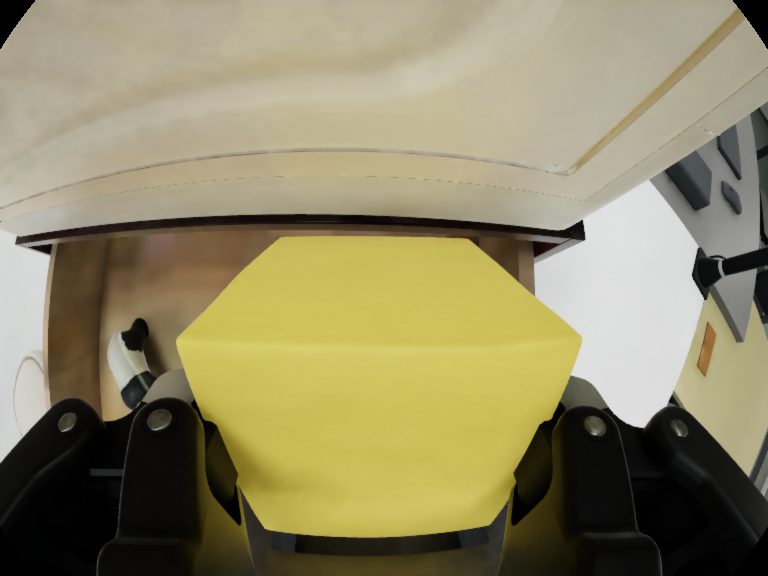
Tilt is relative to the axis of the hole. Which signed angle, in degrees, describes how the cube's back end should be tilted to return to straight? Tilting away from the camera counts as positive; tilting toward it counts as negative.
+7°
